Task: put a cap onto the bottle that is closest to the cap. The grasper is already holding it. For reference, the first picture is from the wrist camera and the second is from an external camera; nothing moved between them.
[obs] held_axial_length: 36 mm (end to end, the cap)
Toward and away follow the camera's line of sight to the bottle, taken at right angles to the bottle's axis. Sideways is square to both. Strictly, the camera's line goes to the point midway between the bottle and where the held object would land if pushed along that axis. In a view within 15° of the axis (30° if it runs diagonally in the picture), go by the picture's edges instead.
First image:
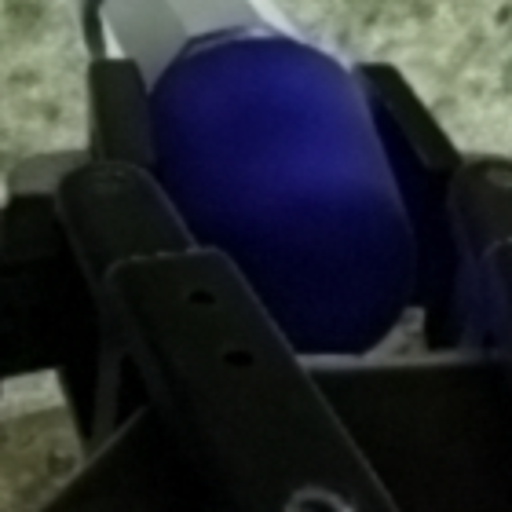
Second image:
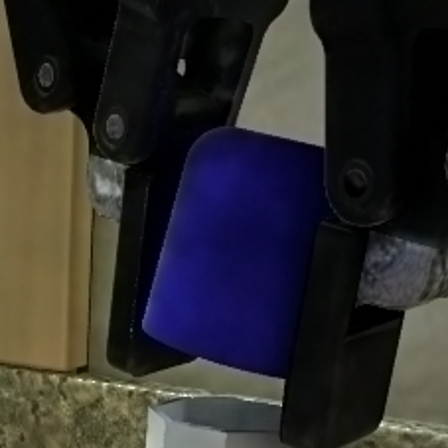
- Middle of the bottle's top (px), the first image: [234, 106]
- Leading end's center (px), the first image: [250, 140]
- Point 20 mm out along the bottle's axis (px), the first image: [278, 175]
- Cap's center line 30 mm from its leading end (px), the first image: [283, 283]
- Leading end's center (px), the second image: [241, 349]
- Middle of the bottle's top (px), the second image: [233, 412]
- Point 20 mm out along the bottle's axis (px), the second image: [241, 302]
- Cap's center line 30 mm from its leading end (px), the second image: [290, 178]
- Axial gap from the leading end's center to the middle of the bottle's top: 11.9 mm
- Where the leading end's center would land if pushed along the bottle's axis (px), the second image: [236, 415]
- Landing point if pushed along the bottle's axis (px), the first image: [225, 101]

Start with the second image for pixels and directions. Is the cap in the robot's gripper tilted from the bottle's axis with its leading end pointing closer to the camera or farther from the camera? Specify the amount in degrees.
Farther, 1°

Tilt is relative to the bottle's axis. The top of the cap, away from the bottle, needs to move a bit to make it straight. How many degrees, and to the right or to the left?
11° to the left

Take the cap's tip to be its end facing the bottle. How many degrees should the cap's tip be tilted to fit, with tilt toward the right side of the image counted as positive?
11°

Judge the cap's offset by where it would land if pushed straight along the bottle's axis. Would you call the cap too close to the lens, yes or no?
Yes

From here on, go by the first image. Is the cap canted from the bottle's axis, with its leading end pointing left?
No

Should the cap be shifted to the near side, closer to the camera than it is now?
No

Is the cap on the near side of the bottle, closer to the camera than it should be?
Yes
